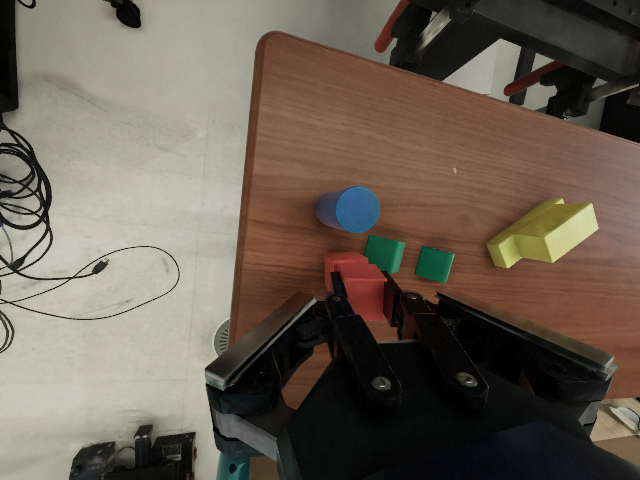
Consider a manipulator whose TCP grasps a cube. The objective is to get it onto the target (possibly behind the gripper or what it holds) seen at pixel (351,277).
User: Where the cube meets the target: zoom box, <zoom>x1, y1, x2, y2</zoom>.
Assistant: <zoom>310, 220, 410, 320</zoom>
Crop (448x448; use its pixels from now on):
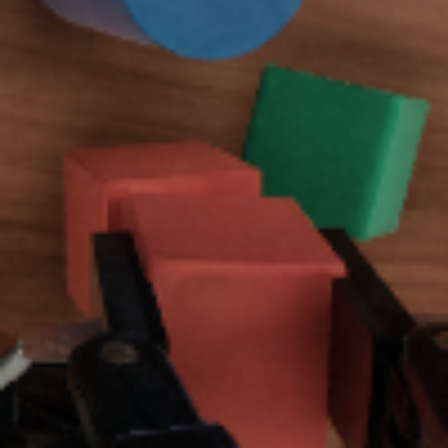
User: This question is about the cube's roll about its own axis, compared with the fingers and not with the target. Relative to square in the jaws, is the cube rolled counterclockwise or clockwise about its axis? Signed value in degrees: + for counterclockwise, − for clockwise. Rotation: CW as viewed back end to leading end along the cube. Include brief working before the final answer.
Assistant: Across its leading end, its midline runs from (118, 273) to (285, 278)
Square in the fingers, that would run from (118, 278) to (285, 274)
So it's rolled about 4° clockwise
Answer: -4
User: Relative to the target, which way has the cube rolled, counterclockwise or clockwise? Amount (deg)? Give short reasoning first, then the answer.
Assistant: Across its leading end, its midline runs from (118, 273) to (285, 278)
Matched to the target, that would run from (118, 278) to (285, 273)
So it's rolled about 4° clockwise
Answer: Clockwise, 4°
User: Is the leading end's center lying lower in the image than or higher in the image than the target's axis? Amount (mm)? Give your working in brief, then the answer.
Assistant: Leading end at (202, 276), target at (186, 258)
Gap along the axis ≈ 5.9 mm
Pushed straight on, it lands at (189, 265)
Its miss has a component of 7.6 px down in the image
Scale that way ≈ 5.49 px/mm
Offset = 7.6 / 5.49 = 1.4 mm
Answer: Lower, 1.4 mm
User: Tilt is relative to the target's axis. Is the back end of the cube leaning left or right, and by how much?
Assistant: Left, 11°
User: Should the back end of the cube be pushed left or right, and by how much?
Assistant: Right, 11°
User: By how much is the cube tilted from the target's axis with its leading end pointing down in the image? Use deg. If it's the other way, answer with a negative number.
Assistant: -5
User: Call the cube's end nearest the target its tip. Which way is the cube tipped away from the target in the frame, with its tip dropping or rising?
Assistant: rising
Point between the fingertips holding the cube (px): (212, 283)
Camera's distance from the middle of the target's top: 18.9 cm
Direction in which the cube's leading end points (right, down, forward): [-0.03, -0.23, 0.97]
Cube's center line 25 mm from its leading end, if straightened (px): (263, 327)
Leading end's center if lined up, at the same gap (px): (198, 268)
